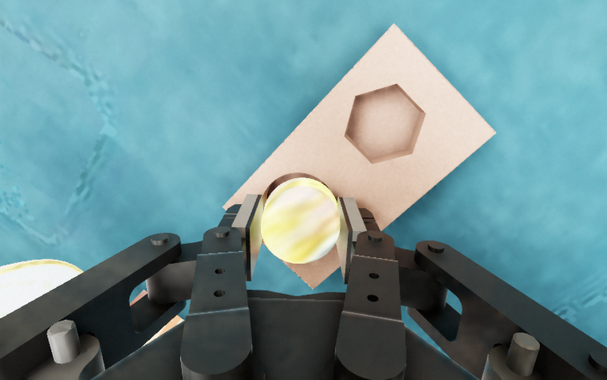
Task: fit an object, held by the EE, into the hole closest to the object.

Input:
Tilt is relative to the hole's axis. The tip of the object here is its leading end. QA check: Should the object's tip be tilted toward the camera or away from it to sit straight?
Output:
The tip should be tilted 9° toward the camera.
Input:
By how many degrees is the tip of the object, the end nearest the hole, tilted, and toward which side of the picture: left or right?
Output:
3° to the left
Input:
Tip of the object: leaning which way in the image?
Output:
Left
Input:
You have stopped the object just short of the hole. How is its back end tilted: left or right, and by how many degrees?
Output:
Right, 3°
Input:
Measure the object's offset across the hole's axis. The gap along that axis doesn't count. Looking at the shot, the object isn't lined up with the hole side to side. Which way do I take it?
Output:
Left
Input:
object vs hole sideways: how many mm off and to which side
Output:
2 mm, right
